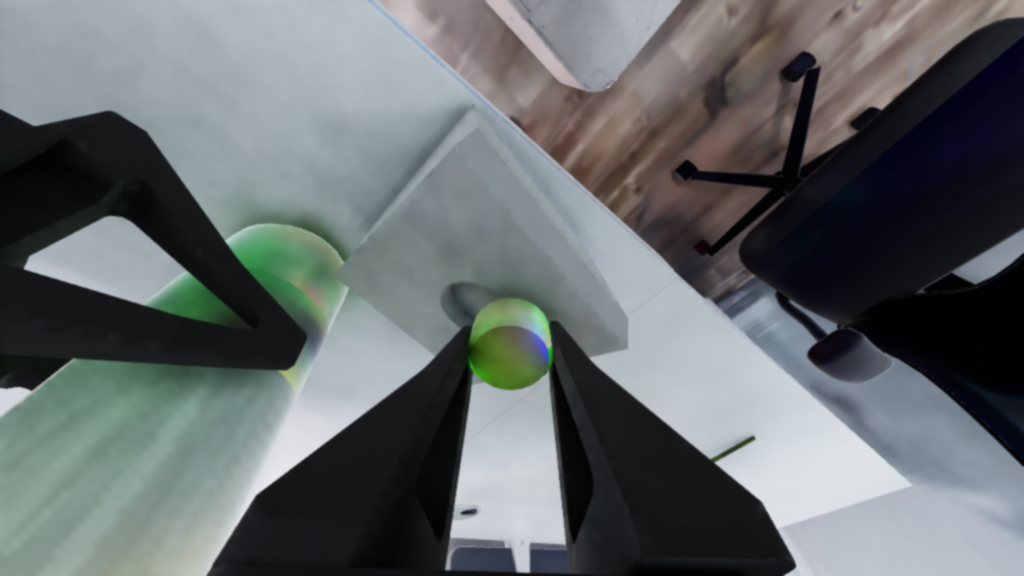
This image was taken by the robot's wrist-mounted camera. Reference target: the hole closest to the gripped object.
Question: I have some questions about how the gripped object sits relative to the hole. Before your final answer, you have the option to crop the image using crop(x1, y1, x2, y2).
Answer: crop(410, 180, 670, 440)
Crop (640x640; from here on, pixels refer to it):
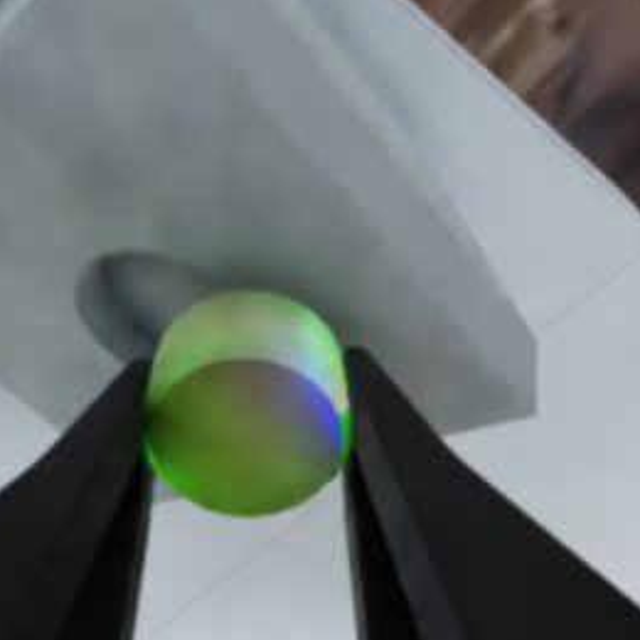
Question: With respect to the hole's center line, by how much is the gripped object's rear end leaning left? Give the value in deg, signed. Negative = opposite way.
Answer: -7.5
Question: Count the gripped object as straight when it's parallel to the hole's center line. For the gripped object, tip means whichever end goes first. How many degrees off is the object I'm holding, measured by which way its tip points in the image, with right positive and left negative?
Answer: -7.5°
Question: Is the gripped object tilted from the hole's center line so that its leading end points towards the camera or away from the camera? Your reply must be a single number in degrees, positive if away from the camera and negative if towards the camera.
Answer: 23.2
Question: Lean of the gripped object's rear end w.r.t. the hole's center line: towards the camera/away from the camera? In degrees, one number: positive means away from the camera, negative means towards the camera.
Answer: -23.2
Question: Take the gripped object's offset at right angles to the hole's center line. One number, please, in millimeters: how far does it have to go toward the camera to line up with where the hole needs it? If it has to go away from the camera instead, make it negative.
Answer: -9 mm
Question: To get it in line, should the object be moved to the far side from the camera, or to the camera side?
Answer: To the far side from the camera, 9 mm.
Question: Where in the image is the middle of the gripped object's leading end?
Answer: [248, 375]
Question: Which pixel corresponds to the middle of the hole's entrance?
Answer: [164, 323]
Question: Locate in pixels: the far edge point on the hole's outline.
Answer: [146, 375]
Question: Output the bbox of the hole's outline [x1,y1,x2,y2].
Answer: [73, 249, 258, 387]
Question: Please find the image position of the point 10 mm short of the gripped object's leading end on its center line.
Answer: [247, 412]
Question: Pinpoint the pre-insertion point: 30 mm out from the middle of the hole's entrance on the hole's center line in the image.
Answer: [92, 468]
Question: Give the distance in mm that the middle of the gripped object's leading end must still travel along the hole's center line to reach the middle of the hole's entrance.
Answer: 10 mm
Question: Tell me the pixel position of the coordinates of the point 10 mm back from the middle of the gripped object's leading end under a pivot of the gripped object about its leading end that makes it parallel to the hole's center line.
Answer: [230, 426]
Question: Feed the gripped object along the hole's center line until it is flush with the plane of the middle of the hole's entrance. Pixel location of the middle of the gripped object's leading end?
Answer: [264, 332]
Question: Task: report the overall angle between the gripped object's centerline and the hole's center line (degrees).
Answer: 24.3
